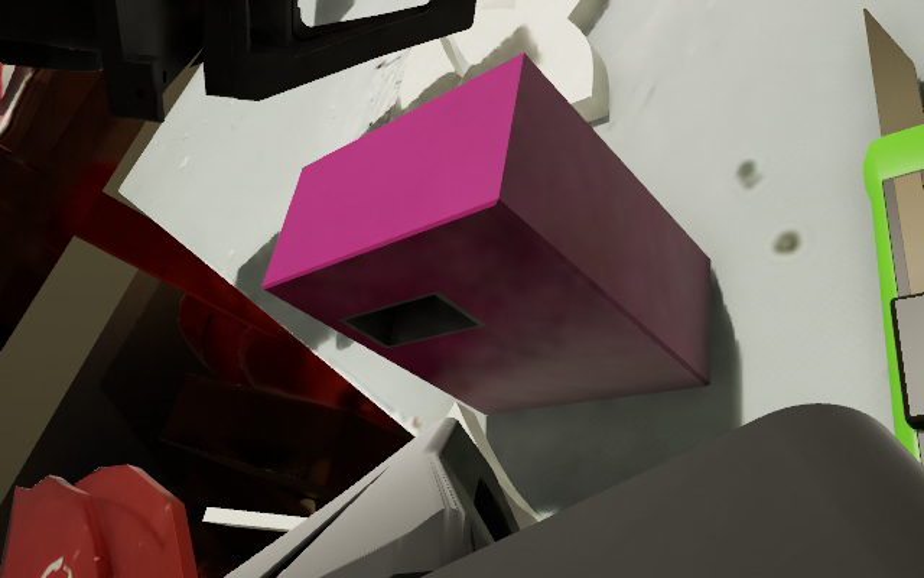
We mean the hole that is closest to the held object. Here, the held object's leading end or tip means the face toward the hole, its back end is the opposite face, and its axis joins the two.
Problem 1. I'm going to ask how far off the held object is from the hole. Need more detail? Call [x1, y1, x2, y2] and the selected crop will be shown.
[220, 98, 700, 578]
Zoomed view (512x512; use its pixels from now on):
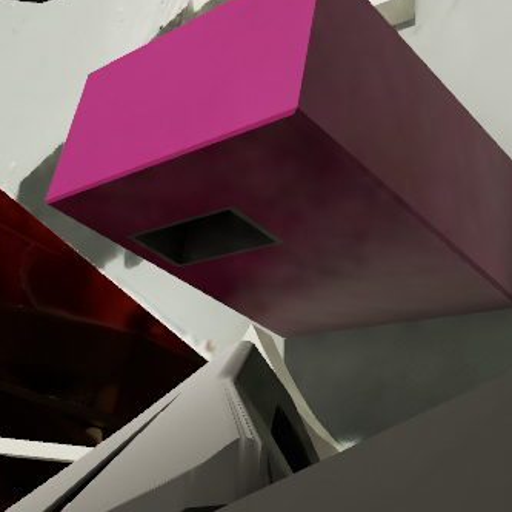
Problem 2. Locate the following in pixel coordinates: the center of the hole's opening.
x=202, y=239
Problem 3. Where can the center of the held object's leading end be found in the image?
x=262, y=329
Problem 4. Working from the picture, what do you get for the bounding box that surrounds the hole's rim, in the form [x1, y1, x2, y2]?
[132, 209, 276, 264]
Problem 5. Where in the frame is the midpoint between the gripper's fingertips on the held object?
x=258, y=372
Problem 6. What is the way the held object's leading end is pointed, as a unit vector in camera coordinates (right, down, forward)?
[0.12, -0.92, 0.38]
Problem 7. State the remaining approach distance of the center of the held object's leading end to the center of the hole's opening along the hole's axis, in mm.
14 mm
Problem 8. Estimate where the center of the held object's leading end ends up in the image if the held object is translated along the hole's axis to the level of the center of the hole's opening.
x=273, y=262
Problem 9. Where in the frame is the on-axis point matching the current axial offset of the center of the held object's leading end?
x=187, y=307
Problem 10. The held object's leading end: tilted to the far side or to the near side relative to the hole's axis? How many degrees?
near side, 6°
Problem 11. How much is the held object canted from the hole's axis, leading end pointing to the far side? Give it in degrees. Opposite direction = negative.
-6
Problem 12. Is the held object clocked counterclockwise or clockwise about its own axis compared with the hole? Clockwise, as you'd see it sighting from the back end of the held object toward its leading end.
clockwise
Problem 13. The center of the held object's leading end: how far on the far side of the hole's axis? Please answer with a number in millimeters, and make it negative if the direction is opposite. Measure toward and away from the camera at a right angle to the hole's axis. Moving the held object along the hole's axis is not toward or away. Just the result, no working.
4
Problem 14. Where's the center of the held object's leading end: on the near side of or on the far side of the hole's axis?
far side
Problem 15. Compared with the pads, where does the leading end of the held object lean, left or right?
right
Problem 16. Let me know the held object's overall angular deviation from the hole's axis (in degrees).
7°
